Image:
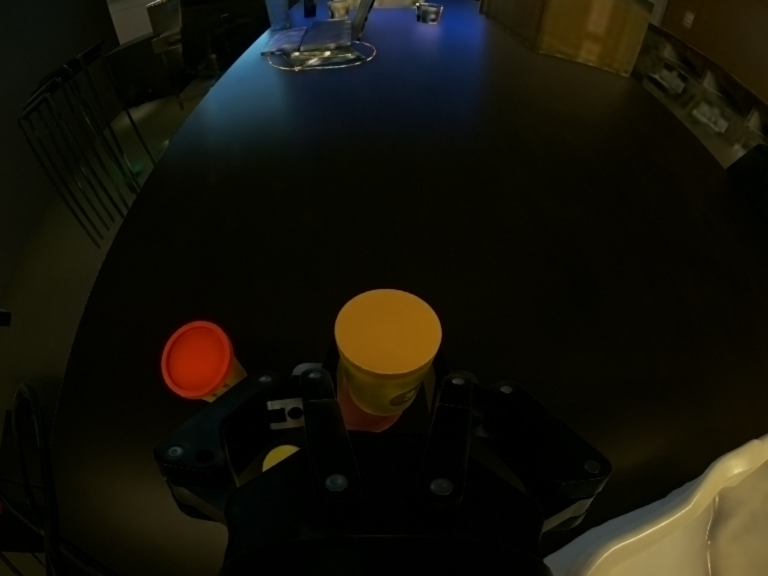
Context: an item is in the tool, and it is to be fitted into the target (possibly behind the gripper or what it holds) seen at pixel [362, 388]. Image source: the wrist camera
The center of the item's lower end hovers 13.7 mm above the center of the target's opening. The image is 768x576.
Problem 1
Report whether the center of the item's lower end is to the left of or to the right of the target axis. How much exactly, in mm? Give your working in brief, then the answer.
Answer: Bottom at (382, 385), target at (362, 388)
Gap along the axis ≈ 13.7 mm
Pushed straight in, it lands at (382, 391)
Its miss has a component of 20.1 px to the right
Scale that way ≈ 1.7 px/mm
Offset = 20.1 / 1.7 = 11.8 mm
=> Right, 11.8 mm

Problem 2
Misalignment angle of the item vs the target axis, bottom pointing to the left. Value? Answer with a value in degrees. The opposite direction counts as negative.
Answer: +3

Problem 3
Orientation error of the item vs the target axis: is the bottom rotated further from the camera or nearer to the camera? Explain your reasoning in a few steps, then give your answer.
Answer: Bottom at (382, 385)
50 mm back along its center line: (388, 330)
If it were straight, that would be at (384, 351)
The difference has a component of 22.3 px further from the camera
At about 2.17 px/mm, that's 22.3 / 2.17 = 10.3 mm
Its top leans asin(10.3 / 50) = 12° that way, so its bottom points nearer to the camera
=> Nearer

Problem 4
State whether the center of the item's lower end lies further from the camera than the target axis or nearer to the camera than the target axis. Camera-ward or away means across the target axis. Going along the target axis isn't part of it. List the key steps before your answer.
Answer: Bottom at (382, 385), target at (362, 388)
Gap along the axis ≈ 13.7 mm
Pushed straight in, it lands at (382, 391)
Its miss has a component of 4.5 px nearer to the camera
Scale that way ≈ 1.62 px/mm
Offset = 4.5 / 1.62 = 2.8 mm
=> Nearer

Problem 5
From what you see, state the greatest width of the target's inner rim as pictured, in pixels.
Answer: 77 px

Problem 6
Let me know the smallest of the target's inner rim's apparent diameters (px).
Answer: 73 px

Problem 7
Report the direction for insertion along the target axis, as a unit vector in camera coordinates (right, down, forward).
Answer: [-0.01, 0.54, 0.84]

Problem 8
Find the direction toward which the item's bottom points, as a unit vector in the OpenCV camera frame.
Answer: [-0.05, 0.70, 0.71]
